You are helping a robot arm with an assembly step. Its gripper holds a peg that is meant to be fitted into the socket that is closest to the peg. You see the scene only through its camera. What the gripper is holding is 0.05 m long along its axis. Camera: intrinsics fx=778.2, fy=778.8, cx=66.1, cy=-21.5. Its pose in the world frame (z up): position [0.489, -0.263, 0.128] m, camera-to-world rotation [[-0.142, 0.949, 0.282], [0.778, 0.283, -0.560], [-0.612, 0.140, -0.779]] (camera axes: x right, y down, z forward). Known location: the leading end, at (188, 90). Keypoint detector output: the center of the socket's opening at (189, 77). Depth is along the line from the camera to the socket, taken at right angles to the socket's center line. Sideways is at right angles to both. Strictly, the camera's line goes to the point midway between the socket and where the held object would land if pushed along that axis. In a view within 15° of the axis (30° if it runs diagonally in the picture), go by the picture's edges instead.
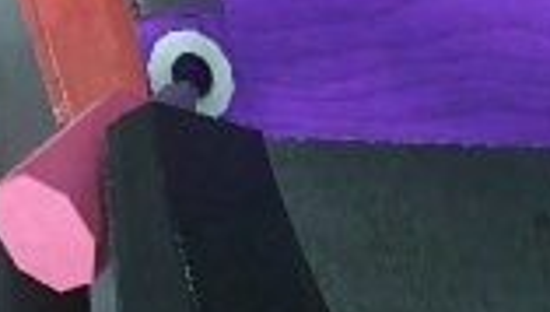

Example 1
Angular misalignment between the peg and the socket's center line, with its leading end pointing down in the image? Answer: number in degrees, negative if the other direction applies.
-10

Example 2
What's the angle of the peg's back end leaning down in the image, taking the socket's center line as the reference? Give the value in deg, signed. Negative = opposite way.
10

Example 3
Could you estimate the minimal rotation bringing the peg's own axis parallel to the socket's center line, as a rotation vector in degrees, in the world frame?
[5, -10, 0]

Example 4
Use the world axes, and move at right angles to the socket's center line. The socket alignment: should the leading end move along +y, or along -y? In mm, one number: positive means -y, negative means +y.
2.2

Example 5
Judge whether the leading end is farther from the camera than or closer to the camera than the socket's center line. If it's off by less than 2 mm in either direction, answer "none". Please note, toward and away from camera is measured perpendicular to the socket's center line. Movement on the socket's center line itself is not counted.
none

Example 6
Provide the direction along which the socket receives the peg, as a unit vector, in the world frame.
[0.00, 0.00, -1.00]

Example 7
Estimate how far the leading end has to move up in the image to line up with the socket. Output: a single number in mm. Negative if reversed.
2.4

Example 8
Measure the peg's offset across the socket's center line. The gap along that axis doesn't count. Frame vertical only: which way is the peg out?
Toward the bottom

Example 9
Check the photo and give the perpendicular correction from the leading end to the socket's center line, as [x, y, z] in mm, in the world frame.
[-1.2, -2.2, 0.0]

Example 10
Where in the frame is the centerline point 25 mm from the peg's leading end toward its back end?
(125, 152)

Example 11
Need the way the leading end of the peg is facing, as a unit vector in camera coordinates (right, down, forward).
[0.56, -0.32, 0.76]

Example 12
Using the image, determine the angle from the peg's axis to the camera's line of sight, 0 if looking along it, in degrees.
38

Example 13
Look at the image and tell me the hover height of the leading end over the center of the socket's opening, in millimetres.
3.5
